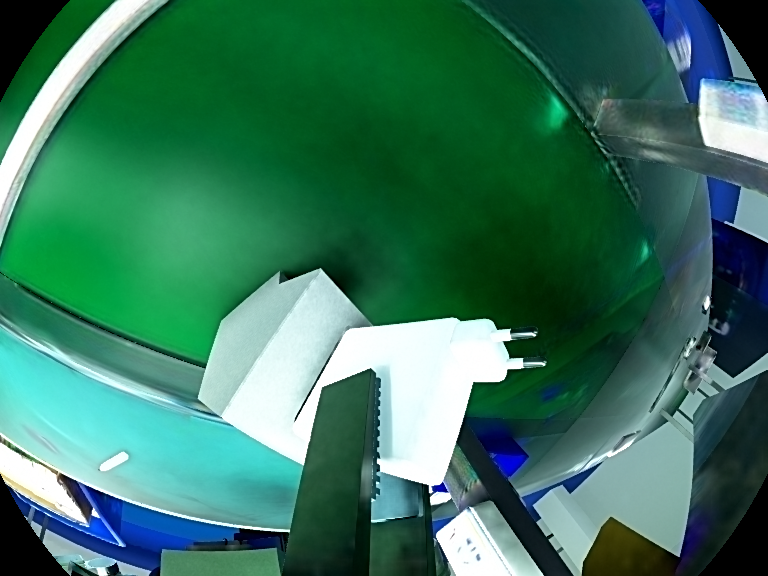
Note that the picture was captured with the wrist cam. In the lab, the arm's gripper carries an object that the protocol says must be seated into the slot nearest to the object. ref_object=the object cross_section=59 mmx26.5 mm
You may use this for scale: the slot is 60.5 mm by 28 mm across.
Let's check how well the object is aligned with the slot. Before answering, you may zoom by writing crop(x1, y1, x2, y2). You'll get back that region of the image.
crop(220, 116, 680, 576)
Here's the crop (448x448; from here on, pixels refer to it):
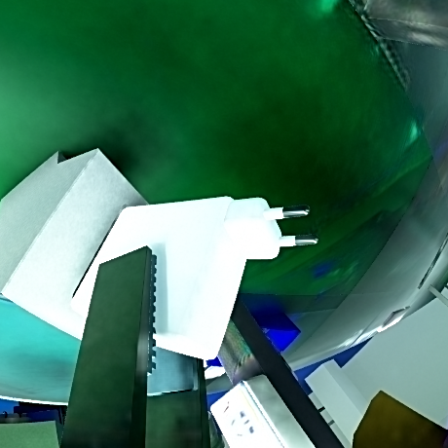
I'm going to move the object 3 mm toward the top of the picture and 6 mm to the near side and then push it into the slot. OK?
No. That move goes the wrong way. Shift the object 3 mm toward the top of the picture and 6 mm to the far side. Then slide it straight in.
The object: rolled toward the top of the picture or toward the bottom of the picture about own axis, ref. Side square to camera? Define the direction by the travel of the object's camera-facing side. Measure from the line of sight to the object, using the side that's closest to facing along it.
Up
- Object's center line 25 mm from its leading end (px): (149, 271)
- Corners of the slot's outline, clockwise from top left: (124, 201), (154, 230), (109, 323), (69, 299)
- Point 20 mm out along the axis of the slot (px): (143, 265)
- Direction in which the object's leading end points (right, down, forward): [-0.75, 0.16, 0.64]
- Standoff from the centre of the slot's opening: 5 mm
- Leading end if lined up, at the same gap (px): (122, 262)
